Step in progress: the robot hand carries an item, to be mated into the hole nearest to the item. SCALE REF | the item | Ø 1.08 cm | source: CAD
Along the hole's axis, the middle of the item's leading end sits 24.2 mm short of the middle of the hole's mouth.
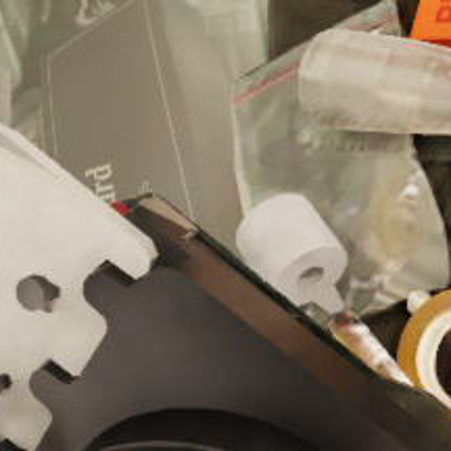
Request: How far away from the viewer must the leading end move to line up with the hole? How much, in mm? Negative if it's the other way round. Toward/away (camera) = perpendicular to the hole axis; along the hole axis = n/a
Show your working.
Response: Leading end at (339, 319), hole at (309, 277)
Gap along the axis ≈ 24.2 mm
Pushed straight in, it lands at (304, 268)
Its miss has a component of 10.7 px toward the viewer
Scale that way ≈ 1.44 px/mm
Offset = 10.7 / 1.44 = 7.4 mm
So: +7.4

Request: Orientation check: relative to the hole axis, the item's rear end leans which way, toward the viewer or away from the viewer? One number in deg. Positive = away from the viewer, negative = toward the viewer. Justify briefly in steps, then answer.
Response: If it were straight, the item would be seen about 64° from end-on
It's seen about 63° from end-on
Its rear end leans 64 - 63 = 1° toward the viewer, so its leading end points away from the viewer
So: -1

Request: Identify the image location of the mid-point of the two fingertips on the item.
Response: (404, 406)

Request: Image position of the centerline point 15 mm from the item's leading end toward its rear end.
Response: (364, 351)

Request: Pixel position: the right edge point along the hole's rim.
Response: (323, 268)

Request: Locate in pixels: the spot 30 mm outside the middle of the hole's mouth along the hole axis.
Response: (351, 340)

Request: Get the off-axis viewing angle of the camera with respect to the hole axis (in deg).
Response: 59

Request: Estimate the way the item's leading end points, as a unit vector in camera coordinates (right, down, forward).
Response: [-0.55, -0.72, 0.42]

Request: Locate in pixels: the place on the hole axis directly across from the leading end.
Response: (343, 327)

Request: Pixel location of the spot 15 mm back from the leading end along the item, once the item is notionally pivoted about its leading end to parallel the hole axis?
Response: (362, 353)

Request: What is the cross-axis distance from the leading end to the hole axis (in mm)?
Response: 7.5
